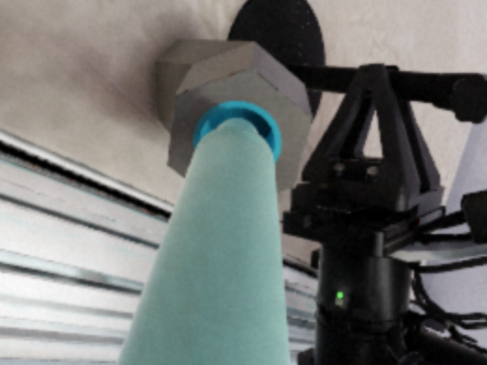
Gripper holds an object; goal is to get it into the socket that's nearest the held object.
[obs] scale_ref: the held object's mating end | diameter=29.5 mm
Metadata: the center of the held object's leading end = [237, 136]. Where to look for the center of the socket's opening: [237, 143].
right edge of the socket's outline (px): [274, 148]
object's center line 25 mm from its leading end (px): [233, 161]
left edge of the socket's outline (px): [199, 137]
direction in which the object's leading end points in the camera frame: [0.08, -0.44, 0.89]
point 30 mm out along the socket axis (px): [232, 175]
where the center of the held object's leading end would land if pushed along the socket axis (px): [237, 134]

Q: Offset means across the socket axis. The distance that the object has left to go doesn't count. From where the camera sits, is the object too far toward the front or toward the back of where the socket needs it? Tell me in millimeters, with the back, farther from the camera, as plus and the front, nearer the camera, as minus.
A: -3.8 mm

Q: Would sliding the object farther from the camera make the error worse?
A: No
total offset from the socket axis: 0.0038 m
